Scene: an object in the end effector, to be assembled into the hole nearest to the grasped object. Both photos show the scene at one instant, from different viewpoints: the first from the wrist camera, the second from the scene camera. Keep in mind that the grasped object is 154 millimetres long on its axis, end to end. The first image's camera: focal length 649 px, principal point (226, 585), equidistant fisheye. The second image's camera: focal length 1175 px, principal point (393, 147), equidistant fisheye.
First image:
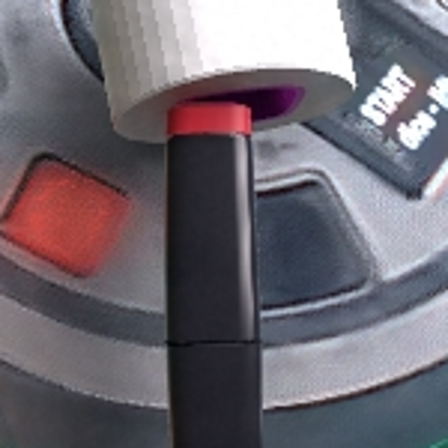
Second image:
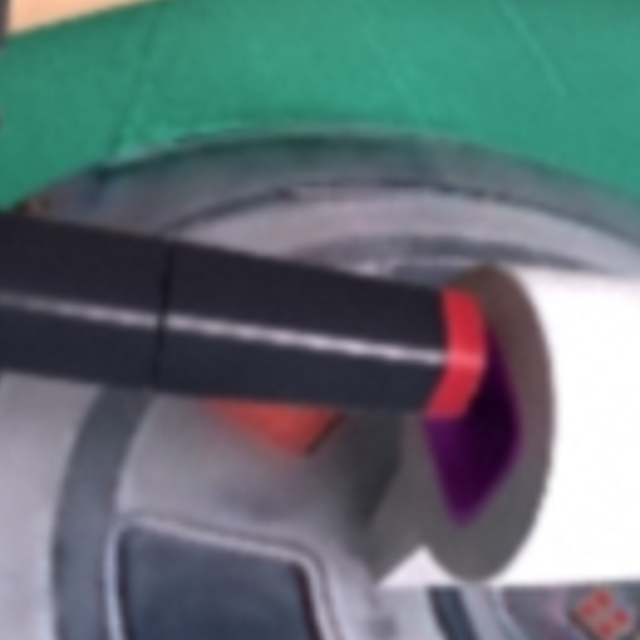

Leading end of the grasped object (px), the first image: (206, 108)
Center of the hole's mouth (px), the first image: (235, 109)
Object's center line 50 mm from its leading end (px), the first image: (214, 413)
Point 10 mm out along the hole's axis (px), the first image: (246, 164)
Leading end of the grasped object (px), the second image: (470, 356)
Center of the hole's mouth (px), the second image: (469, 423)
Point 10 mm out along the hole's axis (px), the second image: (393, 420)
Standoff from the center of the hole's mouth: 1.2 mm
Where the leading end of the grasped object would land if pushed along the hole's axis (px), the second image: (479, 357)
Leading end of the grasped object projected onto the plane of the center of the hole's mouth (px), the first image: (205, 102)
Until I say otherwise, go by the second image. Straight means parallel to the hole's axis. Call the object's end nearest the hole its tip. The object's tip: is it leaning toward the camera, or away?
toward
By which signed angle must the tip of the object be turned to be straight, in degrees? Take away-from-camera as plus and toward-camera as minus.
+10°
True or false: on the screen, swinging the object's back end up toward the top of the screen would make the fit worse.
True
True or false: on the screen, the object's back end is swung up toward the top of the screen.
True
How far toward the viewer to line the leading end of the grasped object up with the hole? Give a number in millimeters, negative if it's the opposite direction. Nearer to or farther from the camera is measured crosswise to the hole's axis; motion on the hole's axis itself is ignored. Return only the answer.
-1.7
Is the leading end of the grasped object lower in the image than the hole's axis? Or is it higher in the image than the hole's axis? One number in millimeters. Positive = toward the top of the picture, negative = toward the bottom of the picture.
8.0
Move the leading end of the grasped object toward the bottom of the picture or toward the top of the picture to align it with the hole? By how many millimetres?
Down, 8.0 mm
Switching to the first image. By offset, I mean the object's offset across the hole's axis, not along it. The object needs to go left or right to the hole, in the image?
Right
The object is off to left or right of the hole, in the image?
Left
